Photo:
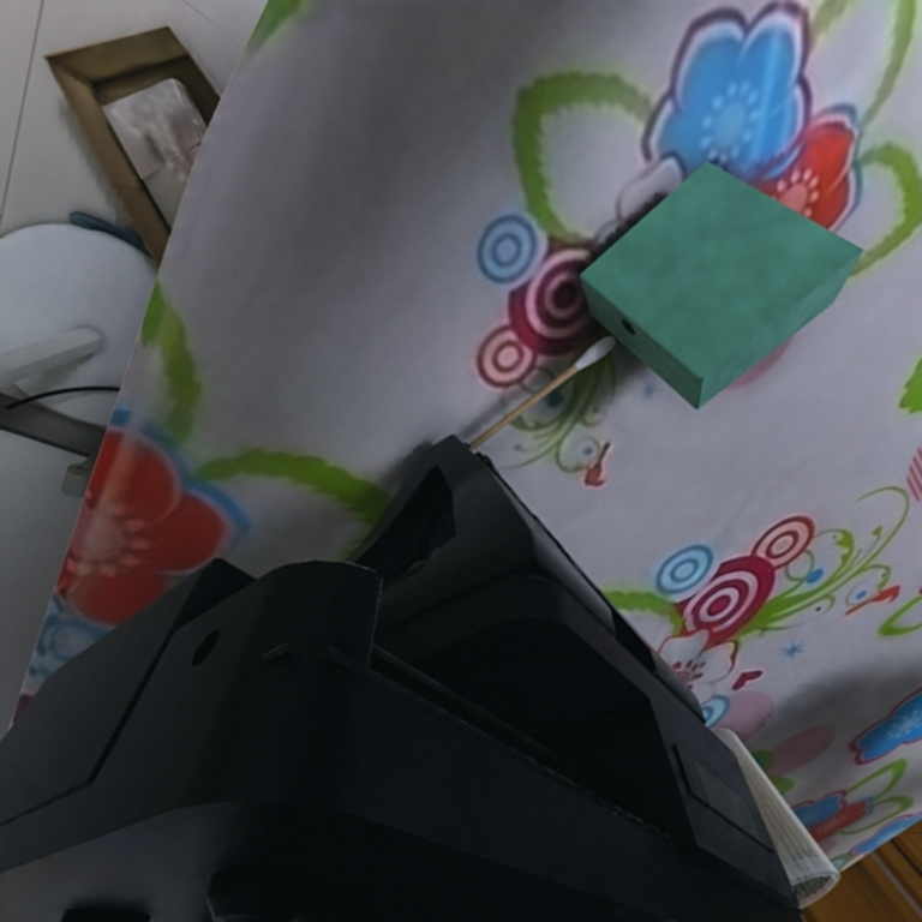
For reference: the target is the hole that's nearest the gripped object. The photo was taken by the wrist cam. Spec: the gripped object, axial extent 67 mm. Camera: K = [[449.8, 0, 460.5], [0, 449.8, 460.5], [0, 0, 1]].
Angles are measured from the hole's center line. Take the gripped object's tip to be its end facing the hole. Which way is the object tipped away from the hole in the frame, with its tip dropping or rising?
dropping

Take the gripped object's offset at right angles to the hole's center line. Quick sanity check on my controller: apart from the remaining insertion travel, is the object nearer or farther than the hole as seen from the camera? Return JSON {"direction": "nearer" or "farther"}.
{"direction": "farther"}

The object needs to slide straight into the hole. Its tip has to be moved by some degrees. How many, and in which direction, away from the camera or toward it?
4 degrees, away from the camera.

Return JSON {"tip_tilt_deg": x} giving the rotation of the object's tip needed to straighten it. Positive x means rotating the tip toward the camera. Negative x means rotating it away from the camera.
{"tip_tilt_deg": -4}

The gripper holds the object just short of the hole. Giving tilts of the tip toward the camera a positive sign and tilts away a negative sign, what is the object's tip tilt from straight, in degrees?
+4°
